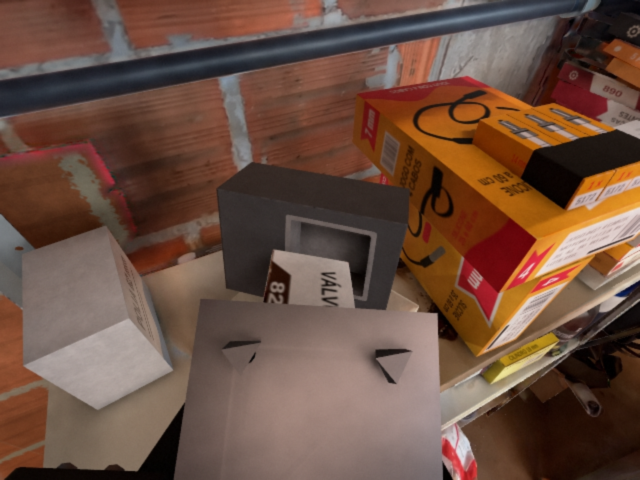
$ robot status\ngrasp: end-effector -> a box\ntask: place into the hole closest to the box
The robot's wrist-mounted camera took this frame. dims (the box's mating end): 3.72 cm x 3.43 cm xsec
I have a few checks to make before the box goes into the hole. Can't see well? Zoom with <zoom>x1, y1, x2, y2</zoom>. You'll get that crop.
<zoom>190, 140, 380, 330</zoom>
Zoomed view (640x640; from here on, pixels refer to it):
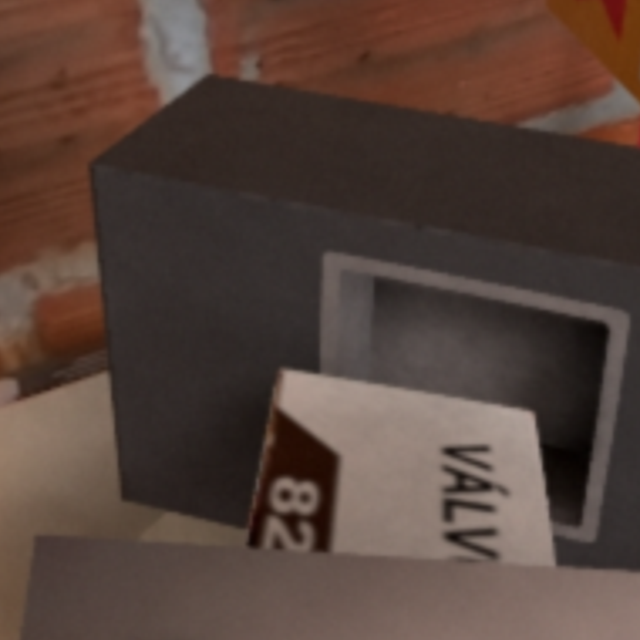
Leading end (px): [392, 483]
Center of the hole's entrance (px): [465, 404]
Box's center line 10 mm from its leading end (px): [390, 530]
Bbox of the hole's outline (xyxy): [332, 268, 620, 528]
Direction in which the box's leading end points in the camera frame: [-0.01, -0.53, 0.85]
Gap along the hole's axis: 1.60 cm
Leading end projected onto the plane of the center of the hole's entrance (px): [420, 420]
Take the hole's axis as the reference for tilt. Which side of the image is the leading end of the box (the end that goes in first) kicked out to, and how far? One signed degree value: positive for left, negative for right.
14°
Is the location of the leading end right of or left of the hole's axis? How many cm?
Left, 0.54 cm
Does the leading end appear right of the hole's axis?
No
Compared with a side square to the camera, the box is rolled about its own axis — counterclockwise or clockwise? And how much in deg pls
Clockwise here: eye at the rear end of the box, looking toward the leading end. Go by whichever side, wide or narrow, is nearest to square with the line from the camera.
Clockwise, 8 degrees
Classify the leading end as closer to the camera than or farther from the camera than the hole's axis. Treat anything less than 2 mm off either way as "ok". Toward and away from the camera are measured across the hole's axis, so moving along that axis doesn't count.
Farther
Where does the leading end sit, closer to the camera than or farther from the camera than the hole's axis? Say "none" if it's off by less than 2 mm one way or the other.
Farther
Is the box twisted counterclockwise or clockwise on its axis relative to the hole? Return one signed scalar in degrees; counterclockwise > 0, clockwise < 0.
-7
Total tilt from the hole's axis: 14 degrees
